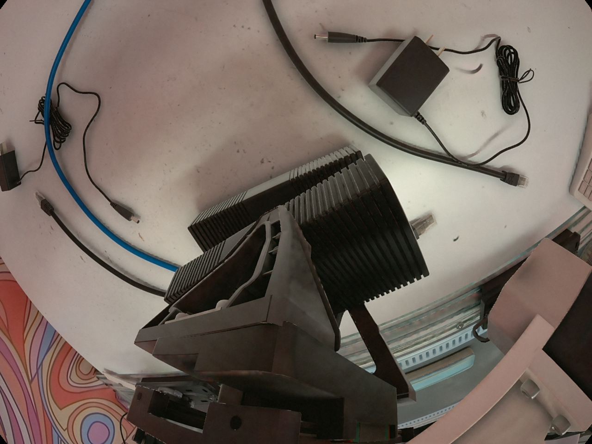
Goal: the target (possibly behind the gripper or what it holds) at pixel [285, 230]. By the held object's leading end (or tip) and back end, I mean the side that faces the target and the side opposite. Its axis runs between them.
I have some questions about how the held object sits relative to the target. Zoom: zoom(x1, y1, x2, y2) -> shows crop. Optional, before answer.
zoom(90, 10, 450, 370)
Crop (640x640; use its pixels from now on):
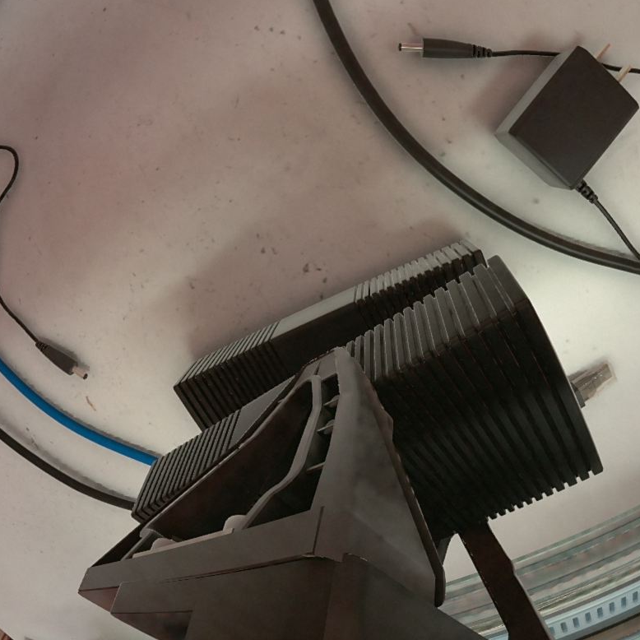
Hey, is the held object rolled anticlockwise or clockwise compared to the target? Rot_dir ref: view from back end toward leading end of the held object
anticlockwise
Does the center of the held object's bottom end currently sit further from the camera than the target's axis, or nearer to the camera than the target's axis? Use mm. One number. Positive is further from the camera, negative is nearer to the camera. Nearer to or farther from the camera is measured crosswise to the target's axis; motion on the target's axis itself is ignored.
-0.7
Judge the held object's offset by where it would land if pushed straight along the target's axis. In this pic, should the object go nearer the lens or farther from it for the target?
Farther
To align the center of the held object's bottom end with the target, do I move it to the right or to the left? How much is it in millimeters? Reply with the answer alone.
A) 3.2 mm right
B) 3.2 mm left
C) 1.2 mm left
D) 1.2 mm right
B
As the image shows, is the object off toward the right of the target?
Yes
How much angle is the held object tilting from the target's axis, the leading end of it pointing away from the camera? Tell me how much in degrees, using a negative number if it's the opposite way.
-10
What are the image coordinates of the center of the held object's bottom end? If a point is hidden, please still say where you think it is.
(351, 444)
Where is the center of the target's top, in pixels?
(347, 391)
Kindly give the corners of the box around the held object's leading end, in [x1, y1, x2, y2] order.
[152, 251, 577, 548]
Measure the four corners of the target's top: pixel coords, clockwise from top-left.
(170, 386), (481, 247), (531, 394), (249, 497)
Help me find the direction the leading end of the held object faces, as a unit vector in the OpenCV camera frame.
[0.01, -0.59, 0.81]
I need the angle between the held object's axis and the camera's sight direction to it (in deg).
45°
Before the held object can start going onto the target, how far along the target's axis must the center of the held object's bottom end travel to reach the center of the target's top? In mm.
38.4 mm
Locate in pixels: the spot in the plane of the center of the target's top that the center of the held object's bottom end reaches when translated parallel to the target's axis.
(355, 390)
